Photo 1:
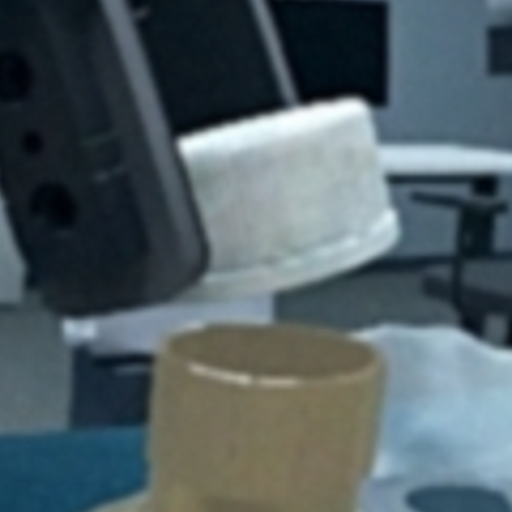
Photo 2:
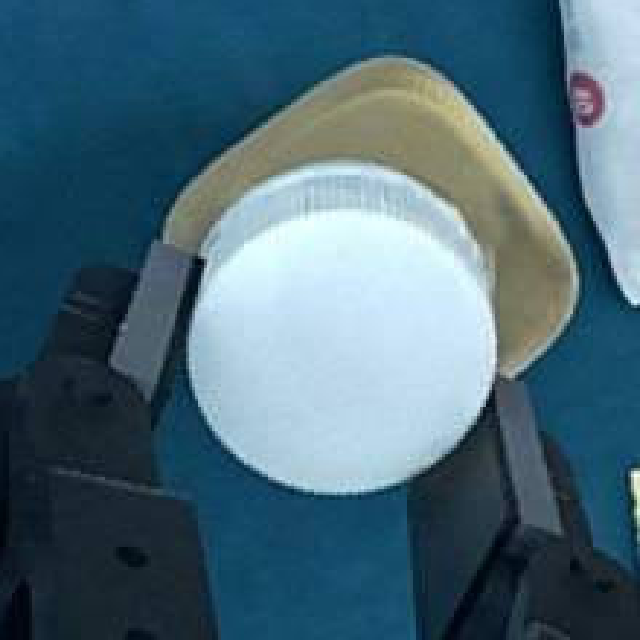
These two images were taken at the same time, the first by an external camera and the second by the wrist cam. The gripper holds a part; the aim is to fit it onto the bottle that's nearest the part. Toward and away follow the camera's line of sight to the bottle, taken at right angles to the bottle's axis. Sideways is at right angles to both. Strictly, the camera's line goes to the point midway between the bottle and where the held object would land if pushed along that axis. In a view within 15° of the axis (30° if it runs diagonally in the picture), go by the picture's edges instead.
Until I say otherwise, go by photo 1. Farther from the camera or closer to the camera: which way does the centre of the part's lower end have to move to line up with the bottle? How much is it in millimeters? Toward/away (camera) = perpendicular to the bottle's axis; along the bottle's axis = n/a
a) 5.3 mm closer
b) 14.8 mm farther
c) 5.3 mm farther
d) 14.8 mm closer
a
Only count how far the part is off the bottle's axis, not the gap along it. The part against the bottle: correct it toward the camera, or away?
toward the camera
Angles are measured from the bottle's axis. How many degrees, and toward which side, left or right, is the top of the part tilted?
16 degrees, left
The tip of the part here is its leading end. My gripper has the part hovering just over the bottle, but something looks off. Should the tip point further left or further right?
Further left.
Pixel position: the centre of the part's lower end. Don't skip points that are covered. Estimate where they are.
(266, 263)
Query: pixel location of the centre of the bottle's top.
(271, 349)
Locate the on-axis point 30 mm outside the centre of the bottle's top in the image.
(285, 123)
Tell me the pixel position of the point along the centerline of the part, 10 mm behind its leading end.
(251, 192)
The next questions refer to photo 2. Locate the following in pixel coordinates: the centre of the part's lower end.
(339, 302)
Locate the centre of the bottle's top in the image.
(379, 284)
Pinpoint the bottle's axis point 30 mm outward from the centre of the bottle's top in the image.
(386, 306)
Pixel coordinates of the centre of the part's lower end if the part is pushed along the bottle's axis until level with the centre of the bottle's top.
(339, 294)
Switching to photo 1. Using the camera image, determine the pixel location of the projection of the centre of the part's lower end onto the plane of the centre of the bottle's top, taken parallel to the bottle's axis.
(260, 339)
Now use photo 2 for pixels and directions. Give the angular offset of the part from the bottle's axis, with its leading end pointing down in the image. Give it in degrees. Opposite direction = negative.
-16
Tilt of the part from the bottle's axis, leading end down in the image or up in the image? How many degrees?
16° up
